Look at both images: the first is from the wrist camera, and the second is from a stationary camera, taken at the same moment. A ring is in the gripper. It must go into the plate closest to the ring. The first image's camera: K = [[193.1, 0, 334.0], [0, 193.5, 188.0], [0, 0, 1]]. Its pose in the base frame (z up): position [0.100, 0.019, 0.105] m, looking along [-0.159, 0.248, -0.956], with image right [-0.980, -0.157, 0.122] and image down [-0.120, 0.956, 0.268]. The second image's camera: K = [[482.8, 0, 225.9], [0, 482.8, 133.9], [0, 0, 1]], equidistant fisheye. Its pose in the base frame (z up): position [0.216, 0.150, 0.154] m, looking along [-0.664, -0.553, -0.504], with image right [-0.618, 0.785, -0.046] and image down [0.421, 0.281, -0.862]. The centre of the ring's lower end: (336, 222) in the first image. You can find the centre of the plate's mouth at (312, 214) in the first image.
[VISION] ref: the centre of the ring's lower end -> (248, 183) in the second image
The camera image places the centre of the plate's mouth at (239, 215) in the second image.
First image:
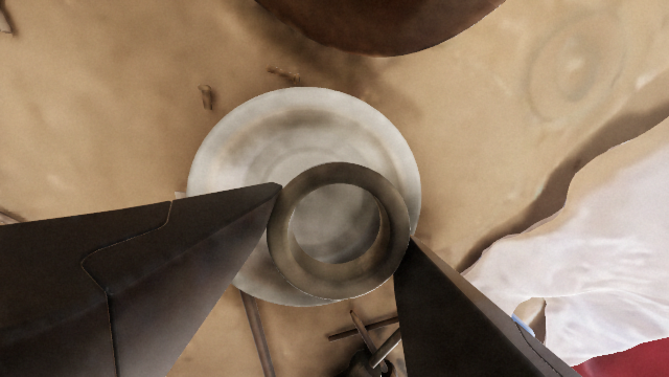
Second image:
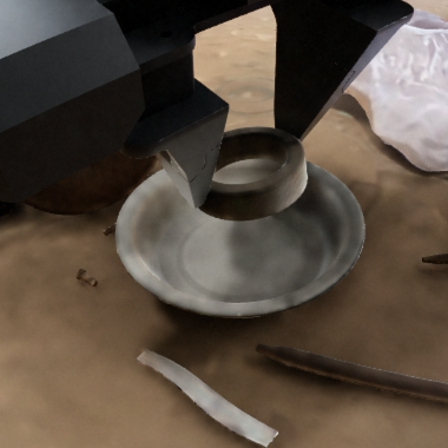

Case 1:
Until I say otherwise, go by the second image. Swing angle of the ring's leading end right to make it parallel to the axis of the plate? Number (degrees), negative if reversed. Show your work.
Leading end at (248, 183)
10 mm back along its center line: (245, 164)
If it were straight, that would be at (248, 163)
The difference has a component of 3.0 px left
At about 2.45 px/mm, that's 3.0 / 2.45 = 1.2 mm
Its back end leans asin(1.2 / 10) = 7° that way, so its leading end points right
Answer: -7

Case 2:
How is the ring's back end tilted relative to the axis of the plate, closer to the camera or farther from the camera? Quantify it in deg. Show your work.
If it were straight, the ring would be seen about 54° from end-on
It's seen about 54° from end-on
Its back end leans 54 - 54 = 0°
Answer: 0 degrees

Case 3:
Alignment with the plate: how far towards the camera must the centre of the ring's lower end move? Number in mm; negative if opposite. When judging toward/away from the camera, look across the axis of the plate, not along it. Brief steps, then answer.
The second image: leading end at (248, 183), plate at (239, 215)
The first image: leading end at (336, 222), plate at (312, 214)
Let g be the gap along the axis, d the offset away from the second image's camera, and s the offset to the right in the second image
s ≈ 4.3 mm
In the second image it looks 13.4 mm out along the axis: 0.77 g + 0.64 d - 0.01 s = 13.4
In the first image it looks 9.6 mm across the axis (right is positive): 0.88 d + 0.47 s = 9.6
Solving: g = 10.3 mm, d = 8.6 mm
Answer: 8.6
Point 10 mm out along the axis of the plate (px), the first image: (313, 224)
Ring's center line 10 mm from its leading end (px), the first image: (339, 231)
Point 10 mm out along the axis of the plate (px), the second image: (238, 197)
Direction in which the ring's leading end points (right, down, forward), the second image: [0.17, 0.85, 0.49]
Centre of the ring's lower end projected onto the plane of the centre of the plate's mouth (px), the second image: (249, 202)
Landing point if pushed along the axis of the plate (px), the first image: (333, 212)
